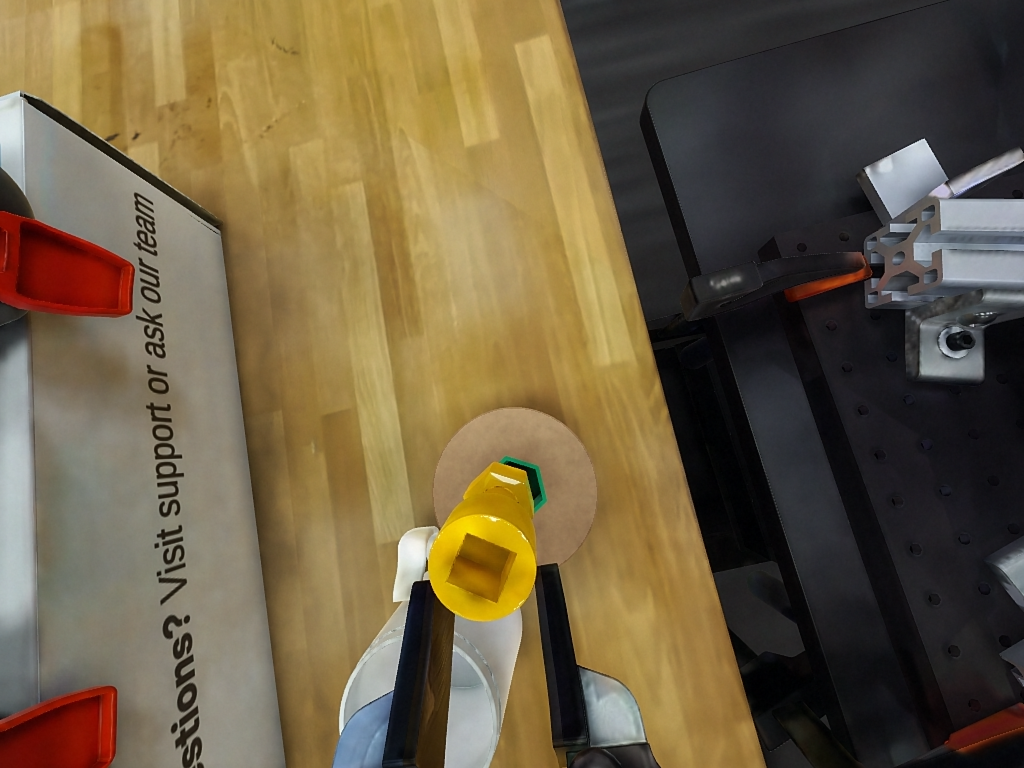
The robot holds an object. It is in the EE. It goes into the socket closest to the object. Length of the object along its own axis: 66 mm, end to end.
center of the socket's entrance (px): [513, 490]
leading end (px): [501, 493]
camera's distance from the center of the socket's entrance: 19.8 cm
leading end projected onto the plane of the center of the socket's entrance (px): [507, 486]
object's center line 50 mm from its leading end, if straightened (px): [483, 514]
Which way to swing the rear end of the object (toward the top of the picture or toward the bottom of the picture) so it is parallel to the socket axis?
up
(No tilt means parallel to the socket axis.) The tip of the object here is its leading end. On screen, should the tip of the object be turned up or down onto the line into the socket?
down
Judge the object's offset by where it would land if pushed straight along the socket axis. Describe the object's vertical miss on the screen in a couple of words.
Too far up
